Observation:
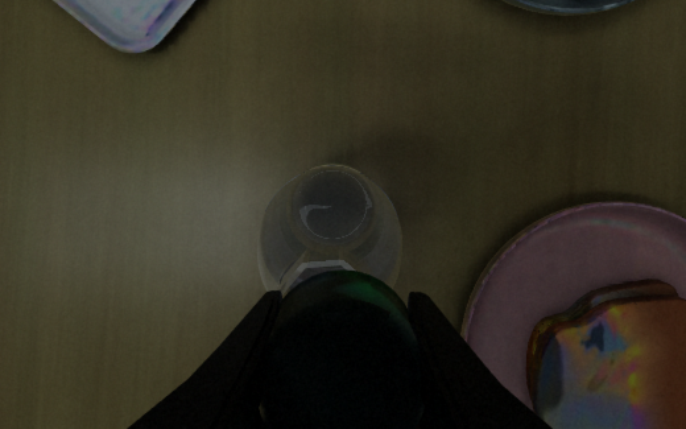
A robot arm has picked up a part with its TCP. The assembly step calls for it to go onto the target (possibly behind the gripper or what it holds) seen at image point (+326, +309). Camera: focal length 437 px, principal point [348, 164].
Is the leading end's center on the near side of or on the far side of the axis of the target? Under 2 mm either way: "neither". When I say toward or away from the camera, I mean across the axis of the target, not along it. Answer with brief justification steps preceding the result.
Leading end at [341, 344], target at [326, 309]
Gap along the axis ≈ 11.2 mm
Pushed straight on, it lands at [341, 323]
Its miss has a component of 14.6 px to the far side
Scale that way ≈ 4.15 px/mm
Offset = 14.6 / 4.15 = 3.5 mm
Answer: far side
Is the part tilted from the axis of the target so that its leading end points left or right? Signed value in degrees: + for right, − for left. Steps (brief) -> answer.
Leading end at [341, 344]
10 mm back along its center line: [342, 366]
If it were straight, that would be at [342, 366]
The difference has a component of 0.4 px left
At about 5.24 px/mm, that's 0.4 / 5.24 = 0.1 mm
Its rear end leans asin(0.1 / 10) = 1° that way, so its leading end points right
Answer: 1
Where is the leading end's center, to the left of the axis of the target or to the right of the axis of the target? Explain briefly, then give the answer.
Leading end at [341, 344], target at [326, 309]
Gap along the axis ≈ 11.2 mm
Pushed straight on, it lands at [341, 323]
Its miss has a component of 15.2 px right
Scale that way ≈ 4.18 px/mm
Offset = 15.2 / 4.18 = 3.6 mm
Answer: right
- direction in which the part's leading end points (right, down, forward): [-0.02, -0.01, 1.00]
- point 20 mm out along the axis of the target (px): [323, 345]
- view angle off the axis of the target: 20 deg
